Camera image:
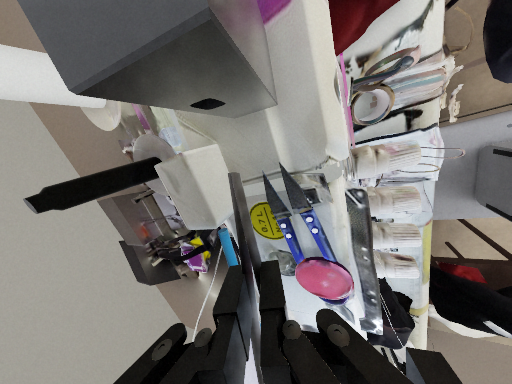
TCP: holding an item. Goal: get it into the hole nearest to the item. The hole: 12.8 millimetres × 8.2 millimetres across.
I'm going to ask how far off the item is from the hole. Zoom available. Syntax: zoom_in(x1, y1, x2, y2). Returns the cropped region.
zoom_in(110, 50, 330, 270)
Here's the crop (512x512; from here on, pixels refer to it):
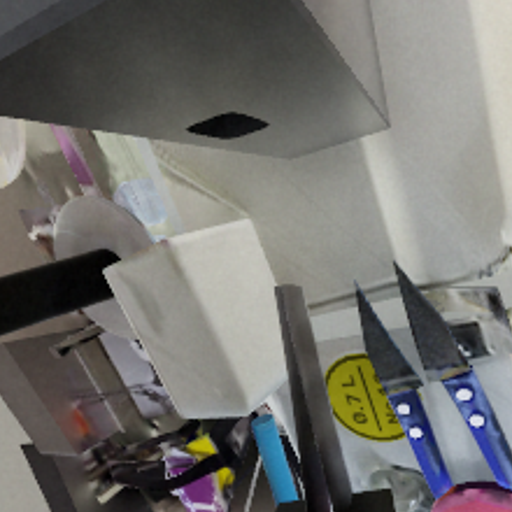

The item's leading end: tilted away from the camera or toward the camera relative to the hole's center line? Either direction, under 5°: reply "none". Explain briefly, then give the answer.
If it were straight, the item would be seen about 100° from end-on
It's seen about 83° from end-on
Its tail end leans 100 - 83 = 17° toward the camera, so its leading end points away from the camera
Final answer: away

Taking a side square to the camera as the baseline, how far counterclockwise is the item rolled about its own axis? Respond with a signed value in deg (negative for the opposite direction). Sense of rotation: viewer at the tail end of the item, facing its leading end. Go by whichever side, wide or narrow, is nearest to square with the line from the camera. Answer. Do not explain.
24

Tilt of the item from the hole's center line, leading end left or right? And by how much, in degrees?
right, 6°

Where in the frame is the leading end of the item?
(289, 286)

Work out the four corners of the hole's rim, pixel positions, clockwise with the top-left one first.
(178, 130), (232, 109), (274, 124), (229, 140)

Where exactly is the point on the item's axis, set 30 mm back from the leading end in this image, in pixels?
(322, 457)

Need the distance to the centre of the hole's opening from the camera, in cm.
6.0 cm

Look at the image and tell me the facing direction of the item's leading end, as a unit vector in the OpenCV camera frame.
[-0.19, -0.98, -0.02]

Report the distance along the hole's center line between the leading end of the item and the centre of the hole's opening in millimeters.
24.5 mm

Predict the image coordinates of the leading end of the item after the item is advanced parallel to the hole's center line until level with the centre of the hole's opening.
(242, 128)
